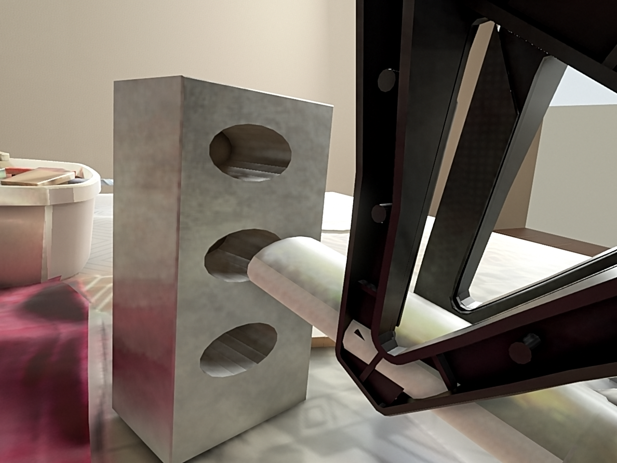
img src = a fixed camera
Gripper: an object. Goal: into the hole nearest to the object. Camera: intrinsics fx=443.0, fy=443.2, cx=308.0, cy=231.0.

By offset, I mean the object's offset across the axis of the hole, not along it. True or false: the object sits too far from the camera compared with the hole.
False
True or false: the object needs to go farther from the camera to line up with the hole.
True
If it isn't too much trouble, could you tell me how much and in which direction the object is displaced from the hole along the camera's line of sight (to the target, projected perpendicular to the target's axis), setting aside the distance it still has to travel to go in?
1 mm toward the camera
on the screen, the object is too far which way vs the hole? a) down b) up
b
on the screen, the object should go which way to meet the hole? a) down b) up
a
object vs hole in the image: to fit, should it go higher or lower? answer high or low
low
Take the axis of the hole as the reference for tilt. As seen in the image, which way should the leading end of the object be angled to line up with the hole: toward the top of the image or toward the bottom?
bottom
